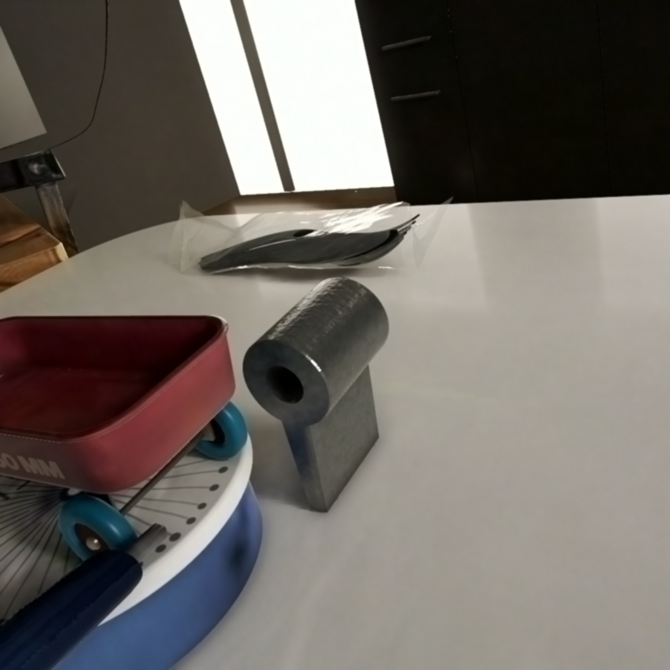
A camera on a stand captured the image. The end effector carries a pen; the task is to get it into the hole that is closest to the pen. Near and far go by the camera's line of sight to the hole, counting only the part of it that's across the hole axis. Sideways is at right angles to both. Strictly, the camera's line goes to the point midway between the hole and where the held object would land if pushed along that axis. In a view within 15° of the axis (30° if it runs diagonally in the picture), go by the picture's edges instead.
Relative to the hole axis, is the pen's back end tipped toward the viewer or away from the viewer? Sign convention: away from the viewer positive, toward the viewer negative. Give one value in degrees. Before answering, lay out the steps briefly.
If it were straight, the pen would be seen about 64° from end-on
It's seen about 58° from end-on
Its back end leans 64 - 58 = 6° toward the viewer, so its leading end points away from the viewer
So: -6
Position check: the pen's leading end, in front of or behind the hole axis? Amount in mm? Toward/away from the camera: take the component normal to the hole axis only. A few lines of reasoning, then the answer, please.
Leading end at (163, 528), hole at (284, 385)
Gap along the axis ≈ 54.3 mm
Pushed straight in, it lands at (293, 386)
Its miss has a component of 4.8 px toward the viewer
Scale that way ≈ 2.44 px/mm
Offset = 4.8 / 2.44 = 2.0 mm
So: in front, 2.0 mm
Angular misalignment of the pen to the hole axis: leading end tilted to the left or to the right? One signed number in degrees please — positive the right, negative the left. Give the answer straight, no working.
6
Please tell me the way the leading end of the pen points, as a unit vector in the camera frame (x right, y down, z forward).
[0.49, -0.38, 0.79]
